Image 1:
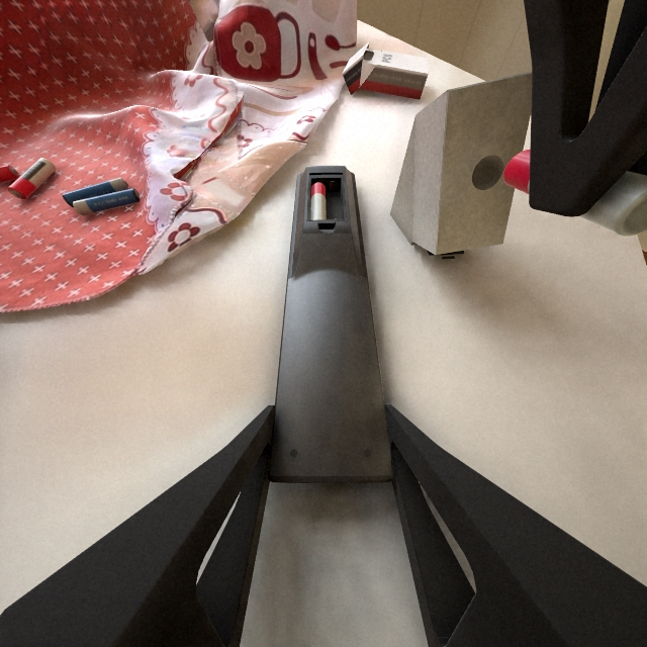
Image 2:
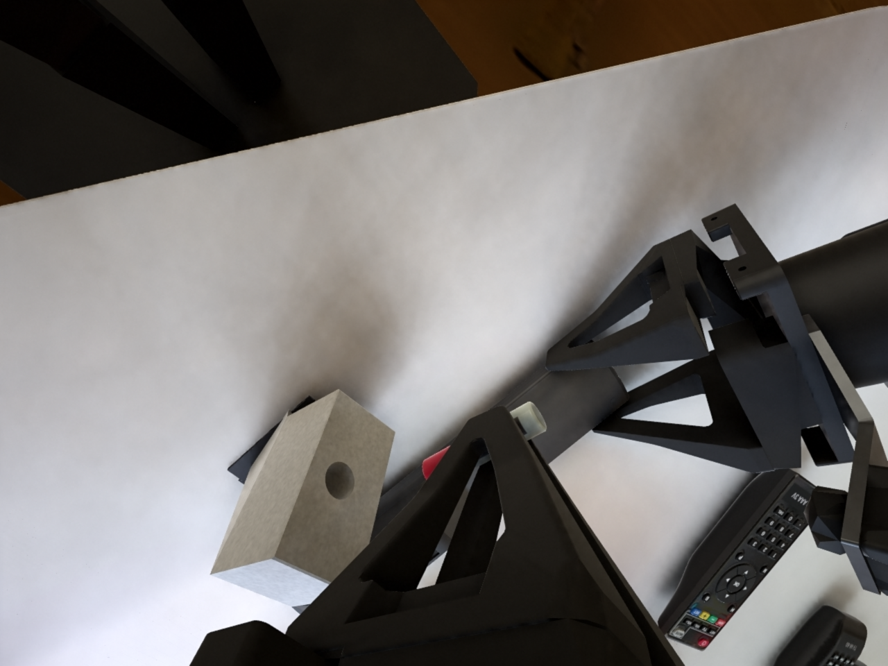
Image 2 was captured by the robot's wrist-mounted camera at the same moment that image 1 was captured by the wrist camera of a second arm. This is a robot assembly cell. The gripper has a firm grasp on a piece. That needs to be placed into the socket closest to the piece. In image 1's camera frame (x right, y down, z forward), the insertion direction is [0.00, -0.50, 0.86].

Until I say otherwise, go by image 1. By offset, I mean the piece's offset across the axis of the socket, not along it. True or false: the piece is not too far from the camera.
True
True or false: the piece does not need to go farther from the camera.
False
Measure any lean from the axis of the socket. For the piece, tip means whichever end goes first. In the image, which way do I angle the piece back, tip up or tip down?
Tip down
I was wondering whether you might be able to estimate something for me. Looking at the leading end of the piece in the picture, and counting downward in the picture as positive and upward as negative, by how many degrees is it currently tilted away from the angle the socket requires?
-13°
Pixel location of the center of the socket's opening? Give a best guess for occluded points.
[487, 173]
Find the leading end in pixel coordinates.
[517, 167]
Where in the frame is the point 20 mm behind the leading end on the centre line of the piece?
[561, 182]
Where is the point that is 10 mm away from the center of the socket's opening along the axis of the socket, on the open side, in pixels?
[501, 171]
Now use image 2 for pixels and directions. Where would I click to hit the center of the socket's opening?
[340, 480]
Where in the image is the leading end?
[428, 475]
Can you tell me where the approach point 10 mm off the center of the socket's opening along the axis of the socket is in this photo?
[358, 473]
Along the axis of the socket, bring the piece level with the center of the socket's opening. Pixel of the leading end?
[360, 497]
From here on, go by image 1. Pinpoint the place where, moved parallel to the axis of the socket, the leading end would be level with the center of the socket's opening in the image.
[463, 173]
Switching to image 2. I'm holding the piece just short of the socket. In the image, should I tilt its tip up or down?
Up
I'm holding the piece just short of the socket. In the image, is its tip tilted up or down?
Down
